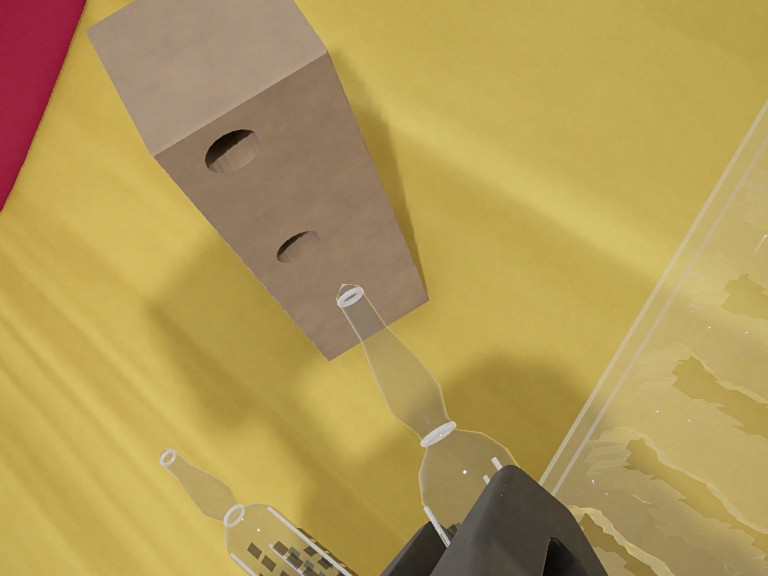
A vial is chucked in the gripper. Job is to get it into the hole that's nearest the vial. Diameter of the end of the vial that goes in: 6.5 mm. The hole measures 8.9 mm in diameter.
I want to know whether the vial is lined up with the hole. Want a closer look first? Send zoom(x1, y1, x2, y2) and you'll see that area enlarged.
zoom(230, 150, 510, 430)
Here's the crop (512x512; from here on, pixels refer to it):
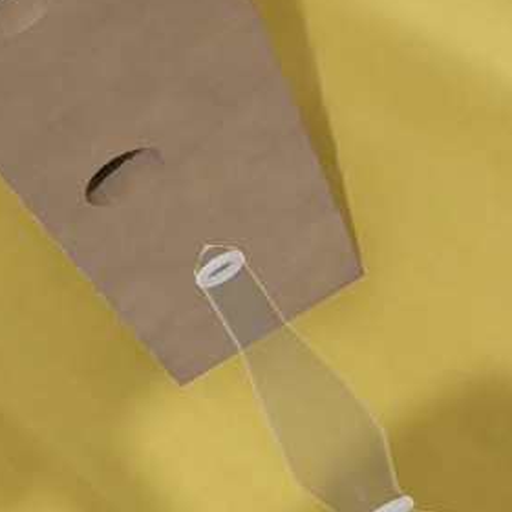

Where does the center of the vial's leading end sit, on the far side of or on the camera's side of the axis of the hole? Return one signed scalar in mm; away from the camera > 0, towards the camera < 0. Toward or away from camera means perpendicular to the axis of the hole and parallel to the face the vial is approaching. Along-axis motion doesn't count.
2.3

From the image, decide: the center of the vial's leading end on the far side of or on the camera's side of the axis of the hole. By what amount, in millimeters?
Far side, 2.3 mm
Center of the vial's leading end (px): [205, 245]
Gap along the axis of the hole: 9.7 mm
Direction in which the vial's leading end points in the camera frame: [-0.52, -0.78, 0.34]
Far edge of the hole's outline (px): [137, 196]
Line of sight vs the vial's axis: 68°
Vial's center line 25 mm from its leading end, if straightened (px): [332, 455]

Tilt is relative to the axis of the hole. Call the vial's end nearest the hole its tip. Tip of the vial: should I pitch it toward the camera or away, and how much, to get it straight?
Away, 4°

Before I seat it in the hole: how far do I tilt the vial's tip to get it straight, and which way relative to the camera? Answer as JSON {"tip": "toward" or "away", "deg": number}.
{"tip": "away", "deg": 4}
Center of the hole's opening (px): [125, 177]
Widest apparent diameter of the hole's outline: 90 px
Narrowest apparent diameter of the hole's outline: 44 px
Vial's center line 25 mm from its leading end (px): [340, 456]
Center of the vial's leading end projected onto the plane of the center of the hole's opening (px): [159, 170]

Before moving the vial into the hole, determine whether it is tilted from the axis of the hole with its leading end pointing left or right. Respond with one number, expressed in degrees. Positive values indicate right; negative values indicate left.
-1
